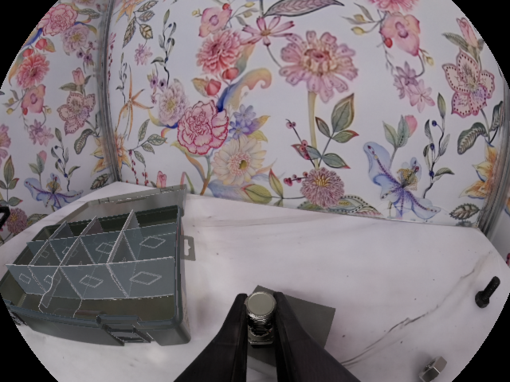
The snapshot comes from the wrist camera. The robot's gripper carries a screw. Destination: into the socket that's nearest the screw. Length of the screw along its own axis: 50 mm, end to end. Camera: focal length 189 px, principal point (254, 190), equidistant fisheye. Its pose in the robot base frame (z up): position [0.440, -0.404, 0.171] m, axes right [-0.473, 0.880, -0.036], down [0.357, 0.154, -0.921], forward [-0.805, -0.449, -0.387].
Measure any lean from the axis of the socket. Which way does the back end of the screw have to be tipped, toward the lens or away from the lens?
Away from the lens
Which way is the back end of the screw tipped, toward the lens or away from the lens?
Toward the lens
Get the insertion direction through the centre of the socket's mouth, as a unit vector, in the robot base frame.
[0.00, 0.00, -1.00]
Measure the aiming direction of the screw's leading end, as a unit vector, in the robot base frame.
[-0.16, -0.10, -0.98]
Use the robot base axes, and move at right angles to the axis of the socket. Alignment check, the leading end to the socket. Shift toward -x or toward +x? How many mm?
-x, 1 mm
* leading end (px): (260, 329)
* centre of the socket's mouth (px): (264, 331)
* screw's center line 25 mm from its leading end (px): (260, 319)
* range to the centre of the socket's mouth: 14.4 cm
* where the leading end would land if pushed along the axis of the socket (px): (260, 331)
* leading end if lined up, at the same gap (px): (263, 328)
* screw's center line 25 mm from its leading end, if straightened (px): (259, 311)
